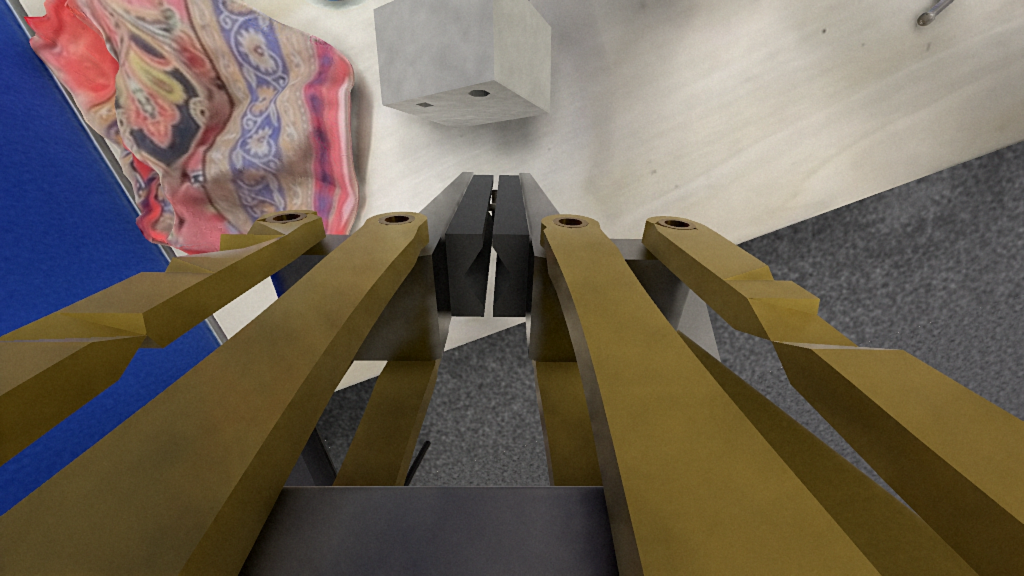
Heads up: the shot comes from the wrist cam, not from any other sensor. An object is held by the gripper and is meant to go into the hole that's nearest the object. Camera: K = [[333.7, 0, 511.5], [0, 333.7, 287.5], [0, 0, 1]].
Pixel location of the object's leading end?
(495, 189)
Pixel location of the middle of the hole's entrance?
(478, 93)
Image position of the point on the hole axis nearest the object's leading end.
(481, 190)
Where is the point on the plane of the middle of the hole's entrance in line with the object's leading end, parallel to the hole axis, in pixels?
(493, 91)
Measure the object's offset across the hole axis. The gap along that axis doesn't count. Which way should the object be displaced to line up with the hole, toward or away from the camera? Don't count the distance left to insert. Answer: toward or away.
away
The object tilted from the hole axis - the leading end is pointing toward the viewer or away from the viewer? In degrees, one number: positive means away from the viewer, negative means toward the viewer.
2
